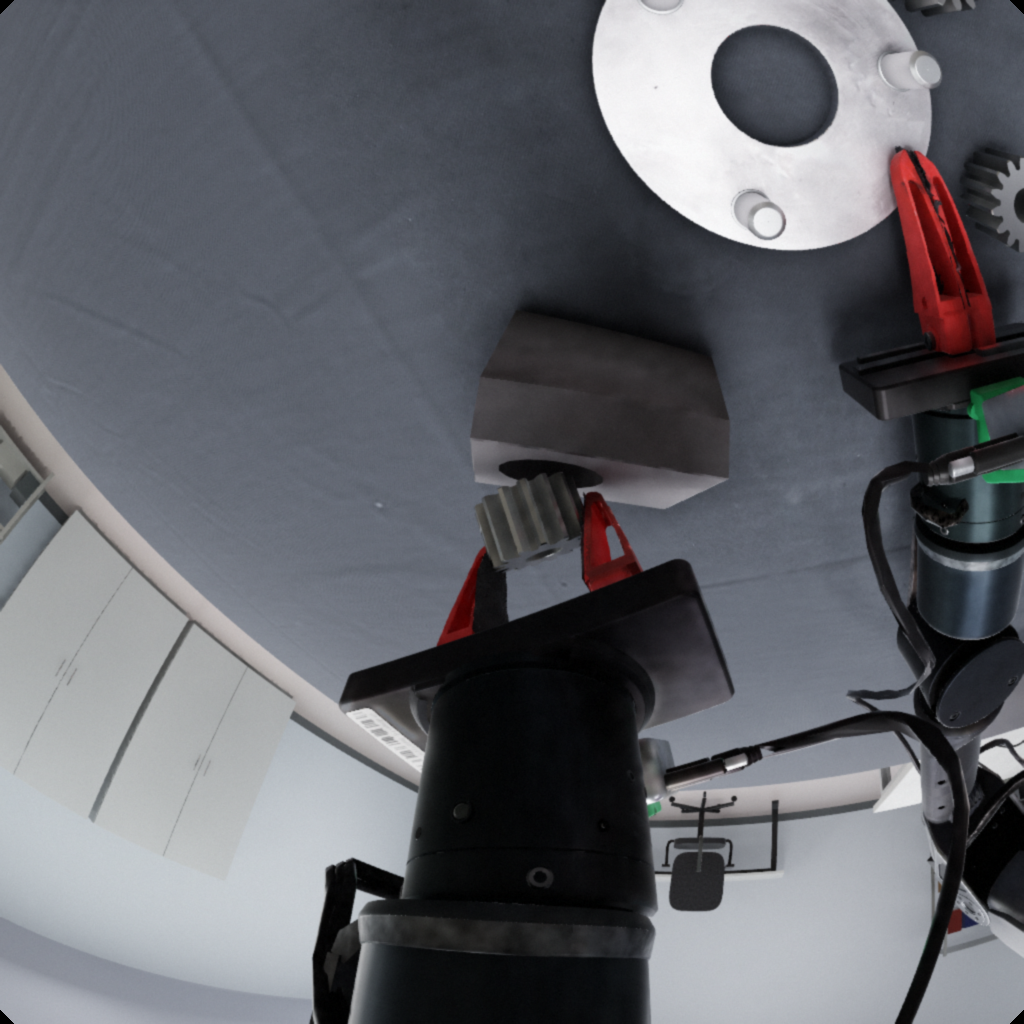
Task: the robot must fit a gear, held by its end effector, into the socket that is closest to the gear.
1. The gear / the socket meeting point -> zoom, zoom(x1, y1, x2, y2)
zoom(420, 390, 710, 680)
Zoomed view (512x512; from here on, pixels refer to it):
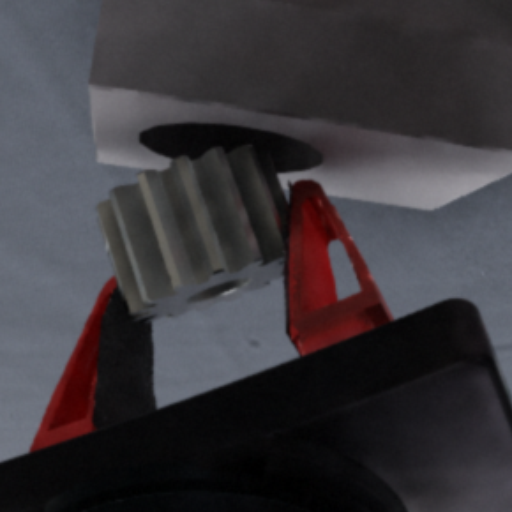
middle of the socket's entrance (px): (230, 150)
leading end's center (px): (182, 185)
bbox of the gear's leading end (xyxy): [95, 143, 269, 221]
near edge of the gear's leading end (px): (179, 155)
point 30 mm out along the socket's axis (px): (215, 279)
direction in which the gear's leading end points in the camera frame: [-0.31, -0.91, 0.26]
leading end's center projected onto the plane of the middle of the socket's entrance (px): (188, 146)
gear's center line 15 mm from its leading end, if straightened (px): (174, 249)
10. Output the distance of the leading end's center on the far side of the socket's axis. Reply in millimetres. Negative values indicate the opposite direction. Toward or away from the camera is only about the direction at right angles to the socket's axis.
1.4
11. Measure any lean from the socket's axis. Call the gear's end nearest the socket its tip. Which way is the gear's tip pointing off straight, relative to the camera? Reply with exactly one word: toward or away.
away
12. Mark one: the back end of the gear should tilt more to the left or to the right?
left
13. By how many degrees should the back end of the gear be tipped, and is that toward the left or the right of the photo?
25°, toward the left.
